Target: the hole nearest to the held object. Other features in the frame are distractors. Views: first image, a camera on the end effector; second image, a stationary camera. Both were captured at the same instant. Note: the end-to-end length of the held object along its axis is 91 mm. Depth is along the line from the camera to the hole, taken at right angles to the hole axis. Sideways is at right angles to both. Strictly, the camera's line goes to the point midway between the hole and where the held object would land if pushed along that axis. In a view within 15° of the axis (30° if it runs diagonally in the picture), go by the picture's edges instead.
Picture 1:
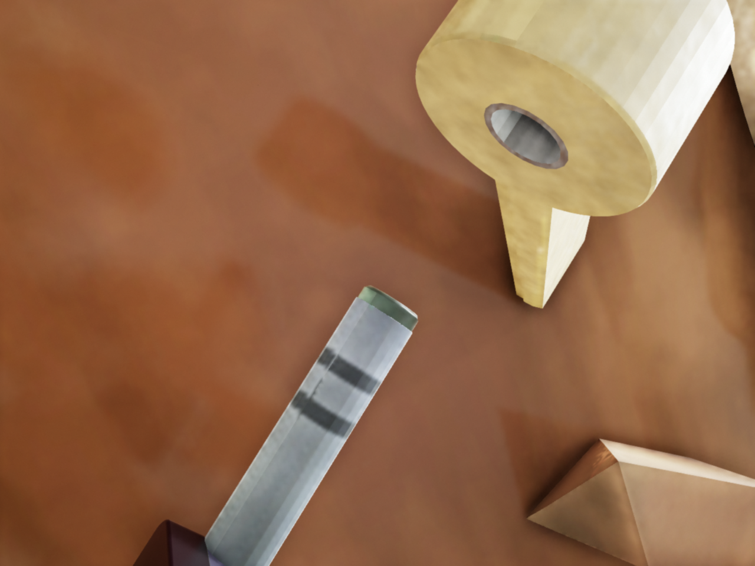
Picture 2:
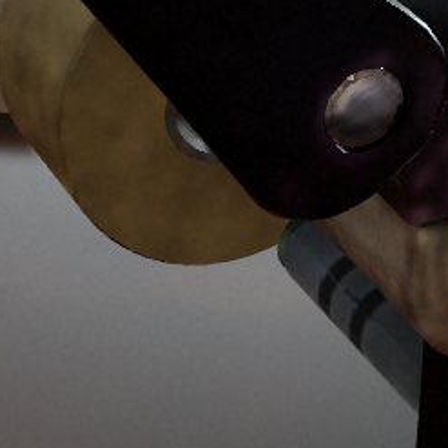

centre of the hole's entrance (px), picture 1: (524, 137)
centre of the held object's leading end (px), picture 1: (393, 300)
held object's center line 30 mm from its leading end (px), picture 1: (254, 523)
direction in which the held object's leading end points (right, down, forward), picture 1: [0.53, -0.84, 0.09]
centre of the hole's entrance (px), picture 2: (226, 108)
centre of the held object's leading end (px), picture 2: (314, 237)
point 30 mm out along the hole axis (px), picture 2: (355, 244)
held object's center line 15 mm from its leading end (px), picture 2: (395, 322)
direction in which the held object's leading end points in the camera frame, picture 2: [-0.42, -0.43, 0.80]
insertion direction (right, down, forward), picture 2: [-0.36, -0.39, 0.85]
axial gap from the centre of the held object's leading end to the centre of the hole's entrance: 26 mm
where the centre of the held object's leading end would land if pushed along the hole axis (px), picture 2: (203, 117)
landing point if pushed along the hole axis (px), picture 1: (509, 126)

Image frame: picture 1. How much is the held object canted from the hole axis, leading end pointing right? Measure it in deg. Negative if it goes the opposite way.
-2

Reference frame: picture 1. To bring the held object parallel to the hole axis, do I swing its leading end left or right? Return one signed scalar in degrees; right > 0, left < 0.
+2

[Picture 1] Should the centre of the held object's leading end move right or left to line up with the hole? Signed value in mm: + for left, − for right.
-2

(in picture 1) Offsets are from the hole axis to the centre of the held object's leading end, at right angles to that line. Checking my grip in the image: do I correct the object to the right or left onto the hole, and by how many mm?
Right, 2 mm

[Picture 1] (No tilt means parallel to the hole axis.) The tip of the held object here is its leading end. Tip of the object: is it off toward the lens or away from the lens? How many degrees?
Toward the lens, 4°

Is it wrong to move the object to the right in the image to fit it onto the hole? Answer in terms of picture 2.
No

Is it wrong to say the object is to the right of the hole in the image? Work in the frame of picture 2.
Yes
